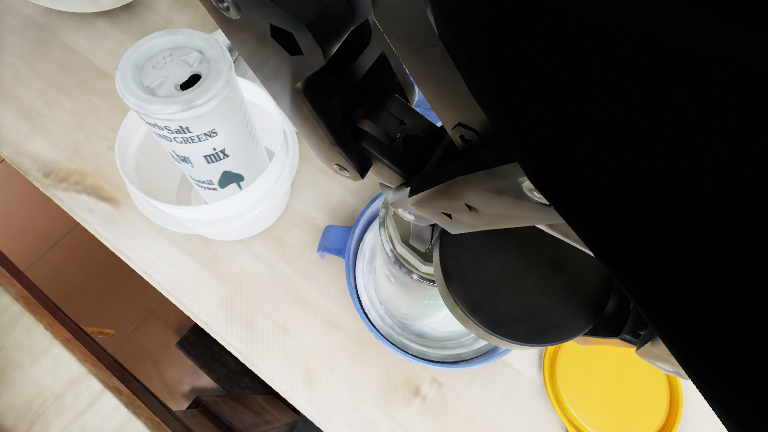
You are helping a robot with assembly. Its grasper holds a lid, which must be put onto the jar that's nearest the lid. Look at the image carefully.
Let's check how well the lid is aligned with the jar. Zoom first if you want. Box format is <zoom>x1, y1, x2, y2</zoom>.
<zoom>280, 2, 710, 432</zoom>
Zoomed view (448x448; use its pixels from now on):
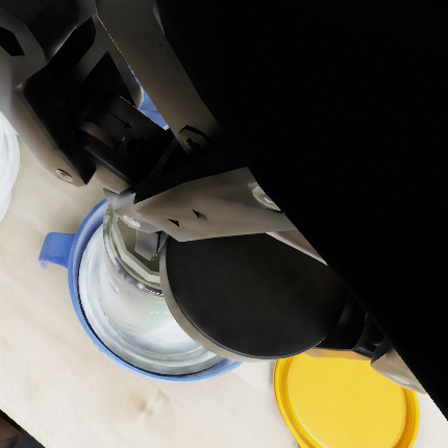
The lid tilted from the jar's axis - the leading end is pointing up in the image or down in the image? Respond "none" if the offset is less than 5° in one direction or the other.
none
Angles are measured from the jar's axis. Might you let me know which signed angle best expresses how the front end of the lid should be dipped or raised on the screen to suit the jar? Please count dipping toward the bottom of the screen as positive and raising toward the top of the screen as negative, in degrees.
+3°
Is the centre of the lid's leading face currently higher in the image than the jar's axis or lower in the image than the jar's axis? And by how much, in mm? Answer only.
lower, 23 mm
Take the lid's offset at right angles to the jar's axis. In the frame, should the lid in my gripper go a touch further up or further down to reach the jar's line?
up
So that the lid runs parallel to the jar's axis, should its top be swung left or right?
right
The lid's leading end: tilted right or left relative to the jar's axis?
right
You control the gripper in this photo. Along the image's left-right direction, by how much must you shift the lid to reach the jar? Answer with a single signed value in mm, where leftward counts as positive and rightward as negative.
+16 mm
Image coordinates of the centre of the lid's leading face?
[243, 274]
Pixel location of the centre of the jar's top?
[176, 219]
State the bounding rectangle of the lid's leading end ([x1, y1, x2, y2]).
[159, 197, 327, 362]
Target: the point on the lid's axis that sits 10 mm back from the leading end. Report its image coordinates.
[254, 265]
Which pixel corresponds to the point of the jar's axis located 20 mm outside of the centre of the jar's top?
[188, 192]
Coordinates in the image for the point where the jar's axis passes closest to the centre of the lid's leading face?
[183, 203]
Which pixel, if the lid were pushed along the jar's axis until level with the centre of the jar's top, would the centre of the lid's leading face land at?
[230, 285]
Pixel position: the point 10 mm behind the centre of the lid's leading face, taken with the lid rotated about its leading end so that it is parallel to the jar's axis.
[255, 263]
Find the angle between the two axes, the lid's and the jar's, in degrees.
4°
